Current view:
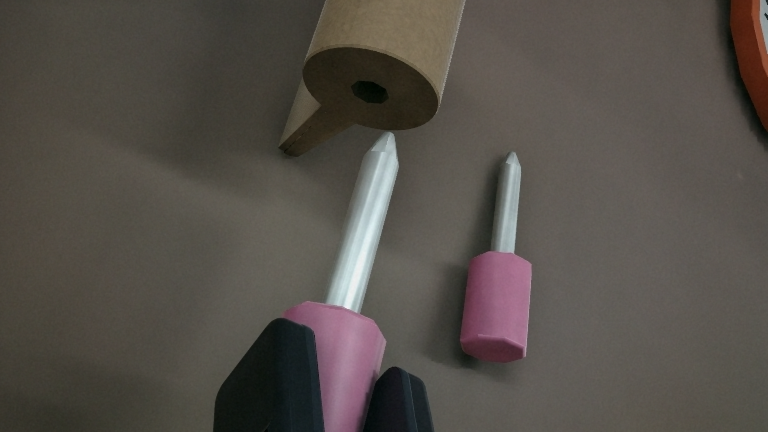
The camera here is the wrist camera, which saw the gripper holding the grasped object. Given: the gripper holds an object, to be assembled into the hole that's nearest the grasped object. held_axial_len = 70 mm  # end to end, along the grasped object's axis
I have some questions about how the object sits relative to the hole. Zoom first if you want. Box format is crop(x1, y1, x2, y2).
crop(290, 60, 560, 330)
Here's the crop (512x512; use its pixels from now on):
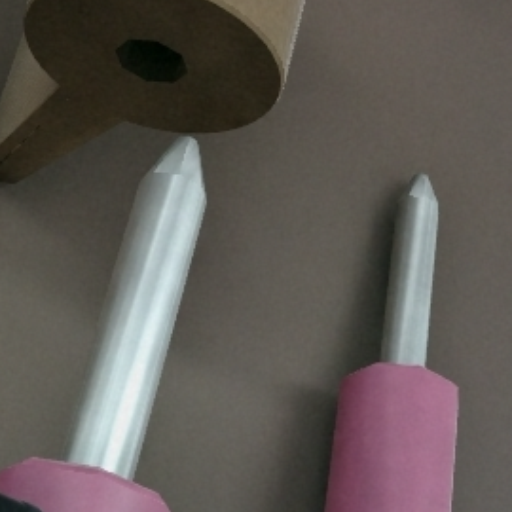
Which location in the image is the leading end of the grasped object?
(187, 140)
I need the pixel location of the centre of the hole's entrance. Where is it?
(151, 61)
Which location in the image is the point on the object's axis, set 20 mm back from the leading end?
(144, 295)
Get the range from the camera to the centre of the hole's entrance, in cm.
14.6 cm
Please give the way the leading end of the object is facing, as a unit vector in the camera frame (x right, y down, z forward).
[0.23, -0.86, 0.46]
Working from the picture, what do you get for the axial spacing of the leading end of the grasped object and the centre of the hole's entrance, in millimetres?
8.4
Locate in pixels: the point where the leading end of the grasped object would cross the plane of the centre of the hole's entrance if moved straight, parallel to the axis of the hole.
(204, 77)
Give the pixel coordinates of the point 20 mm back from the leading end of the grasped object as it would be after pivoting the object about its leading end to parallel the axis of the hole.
(143, 302)
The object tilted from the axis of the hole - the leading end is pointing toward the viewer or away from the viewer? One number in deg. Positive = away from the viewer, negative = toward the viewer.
5
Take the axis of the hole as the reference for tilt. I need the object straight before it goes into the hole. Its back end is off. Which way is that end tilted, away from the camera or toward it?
Toward the camera.
